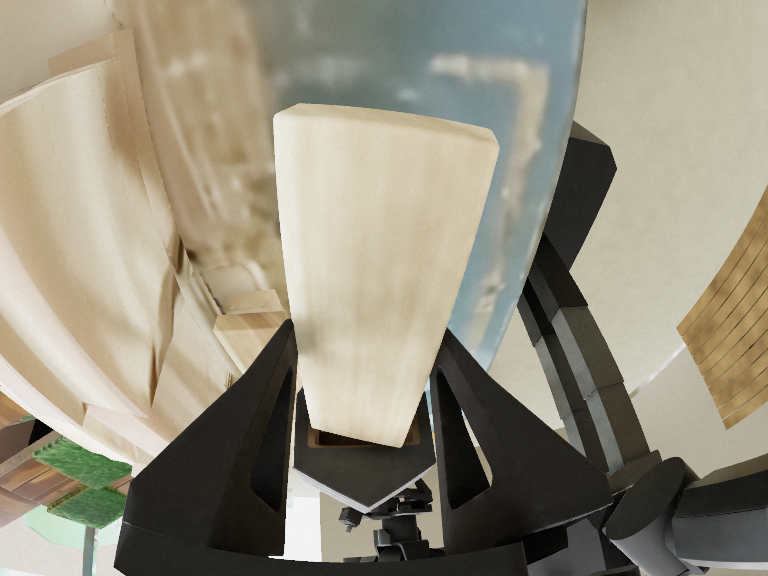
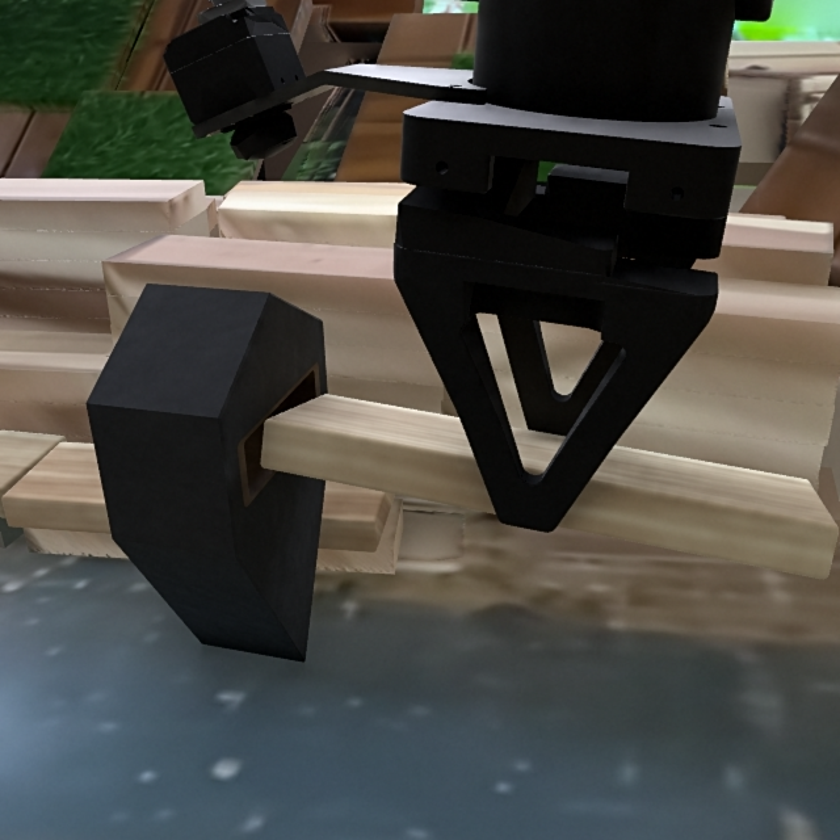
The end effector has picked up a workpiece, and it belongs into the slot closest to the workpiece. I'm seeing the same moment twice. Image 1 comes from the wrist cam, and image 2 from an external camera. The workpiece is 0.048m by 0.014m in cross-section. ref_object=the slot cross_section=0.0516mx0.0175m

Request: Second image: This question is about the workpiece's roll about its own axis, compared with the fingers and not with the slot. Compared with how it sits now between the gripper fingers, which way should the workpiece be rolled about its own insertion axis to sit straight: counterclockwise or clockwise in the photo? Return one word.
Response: counterclockwise
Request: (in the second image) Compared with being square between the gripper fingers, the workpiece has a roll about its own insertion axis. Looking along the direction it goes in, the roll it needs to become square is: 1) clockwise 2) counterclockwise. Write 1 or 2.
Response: 2
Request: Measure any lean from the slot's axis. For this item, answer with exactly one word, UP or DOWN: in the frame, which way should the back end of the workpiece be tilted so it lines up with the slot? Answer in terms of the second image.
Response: UP
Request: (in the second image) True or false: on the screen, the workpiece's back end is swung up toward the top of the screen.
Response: False
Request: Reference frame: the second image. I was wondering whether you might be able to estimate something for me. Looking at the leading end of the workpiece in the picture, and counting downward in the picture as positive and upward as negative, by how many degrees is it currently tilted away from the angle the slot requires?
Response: -4°
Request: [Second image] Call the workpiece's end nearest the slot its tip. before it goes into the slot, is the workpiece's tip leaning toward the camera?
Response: yes
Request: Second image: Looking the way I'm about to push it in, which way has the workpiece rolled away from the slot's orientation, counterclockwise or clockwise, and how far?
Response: Clockwise, 16°.
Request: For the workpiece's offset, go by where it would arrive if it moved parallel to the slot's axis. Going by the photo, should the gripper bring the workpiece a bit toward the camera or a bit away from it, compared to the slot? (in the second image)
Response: A bit toward the camera, 2.6 mm.
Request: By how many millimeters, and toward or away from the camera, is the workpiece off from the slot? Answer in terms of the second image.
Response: 2.6 mm away from the camera.
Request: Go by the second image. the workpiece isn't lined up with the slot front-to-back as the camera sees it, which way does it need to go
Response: forward, toward the camera
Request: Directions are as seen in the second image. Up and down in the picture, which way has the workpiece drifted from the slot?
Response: Up
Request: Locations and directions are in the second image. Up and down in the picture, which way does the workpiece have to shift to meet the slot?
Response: Down
